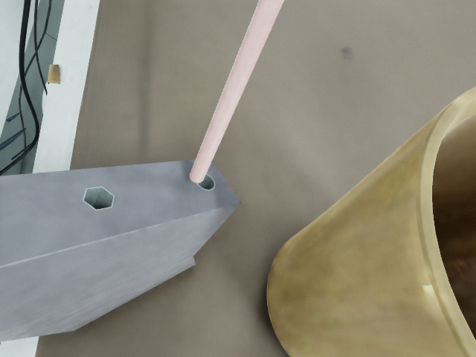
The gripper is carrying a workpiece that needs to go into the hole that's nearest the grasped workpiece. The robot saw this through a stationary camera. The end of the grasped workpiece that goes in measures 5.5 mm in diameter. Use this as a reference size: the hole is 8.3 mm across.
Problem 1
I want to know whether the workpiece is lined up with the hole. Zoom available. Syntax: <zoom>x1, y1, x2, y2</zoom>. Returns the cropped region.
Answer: <zoom>130, 100, 250, 220</zoom>
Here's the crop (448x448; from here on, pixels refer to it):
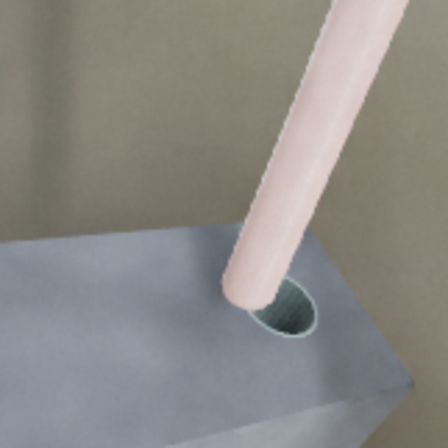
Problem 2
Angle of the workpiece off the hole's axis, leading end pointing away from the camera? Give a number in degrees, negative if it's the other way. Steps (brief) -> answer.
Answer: If it were straight, the workpiece would be seen about 51° from end-on
It's seen about 55° from end-on
Its back end leans 55 - 51 = 4° away from the camera, so its leading end points toward the camera
=> -4
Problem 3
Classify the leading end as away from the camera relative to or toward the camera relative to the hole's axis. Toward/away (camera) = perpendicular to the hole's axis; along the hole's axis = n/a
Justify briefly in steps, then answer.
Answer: Leading end at [243, 299], hole at [279, 302]
Gap along the axis ≈ 3.8 mm
Pushed straight in, it lands at [226, 323]
Its miss has a component of 47.8 px toward the camera
Scale that way ≈ 6.37 px/mm
Offset = 47.8 / 6.37 = 7.5 mm
=> Toward
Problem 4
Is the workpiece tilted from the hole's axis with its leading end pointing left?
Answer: No
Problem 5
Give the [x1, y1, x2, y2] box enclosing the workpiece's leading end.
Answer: [217, 281, 269, 317]
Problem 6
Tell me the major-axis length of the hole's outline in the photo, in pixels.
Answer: 81
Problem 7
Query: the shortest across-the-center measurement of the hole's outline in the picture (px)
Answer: 50
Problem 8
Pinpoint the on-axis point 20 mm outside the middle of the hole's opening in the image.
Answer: [379, 168]
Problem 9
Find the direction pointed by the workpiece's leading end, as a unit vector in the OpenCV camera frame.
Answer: [-0.39, 0.76, 0.52]
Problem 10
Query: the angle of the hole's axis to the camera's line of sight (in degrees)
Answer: 51
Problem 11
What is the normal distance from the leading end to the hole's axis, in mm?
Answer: 8.1
